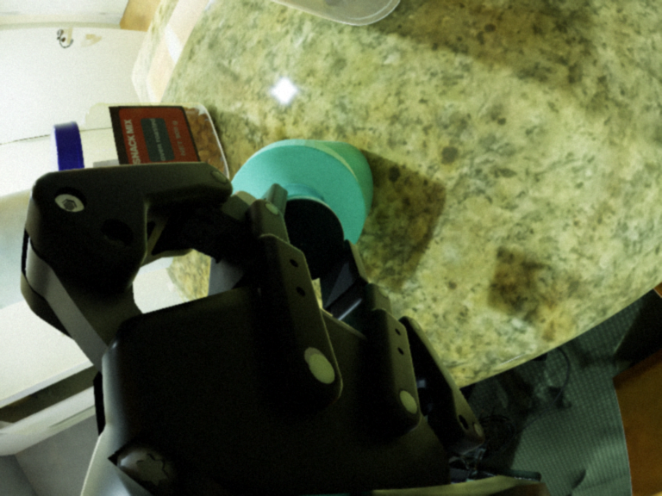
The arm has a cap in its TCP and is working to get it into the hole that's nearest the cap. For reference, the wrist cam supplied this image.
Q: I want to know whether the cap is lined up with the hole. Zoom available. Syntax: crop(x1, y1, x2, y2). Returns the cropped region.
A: crop(180, 120, 380, 320)
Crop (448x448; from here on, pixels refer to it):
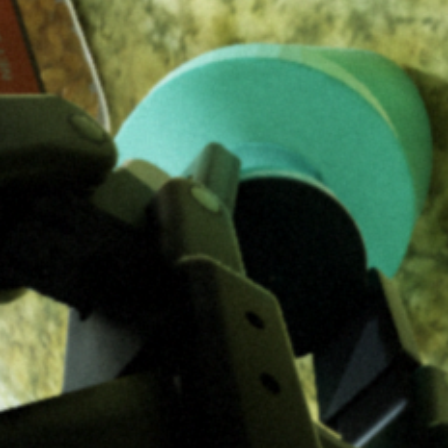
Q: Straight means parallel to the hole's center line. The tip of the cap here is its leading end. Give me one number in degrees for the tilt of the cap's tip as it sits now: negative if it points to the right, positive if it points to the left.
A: +7°
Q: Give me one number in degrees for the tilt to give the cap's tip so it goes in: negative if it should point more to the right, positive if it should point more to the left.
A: -7°
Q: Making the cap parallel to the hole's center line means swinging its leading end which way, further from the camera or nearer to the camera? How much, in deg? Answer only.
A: Nearer, 11°
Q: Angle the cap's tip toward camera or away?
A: toward
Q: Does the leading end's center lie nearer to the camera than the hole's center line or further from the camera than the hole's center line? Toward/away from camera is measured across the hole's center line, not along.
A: Nearer
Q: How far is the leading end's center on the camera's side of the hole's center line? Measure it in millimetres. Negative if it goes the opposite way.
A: +6
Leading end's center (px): (264, 255)
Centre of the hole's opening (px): (255, 215)
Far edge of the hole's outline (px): (248, 281)
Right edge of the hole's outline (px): (332, 224)
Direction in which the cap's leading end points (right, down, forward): [-0.20, -0.35, 0.92]
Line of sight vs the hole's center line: 24°
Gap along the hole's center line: 35 mm
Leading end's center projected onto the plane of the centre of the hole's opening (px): (270, 195)
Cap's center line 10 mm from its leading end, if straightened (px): (262, 278)
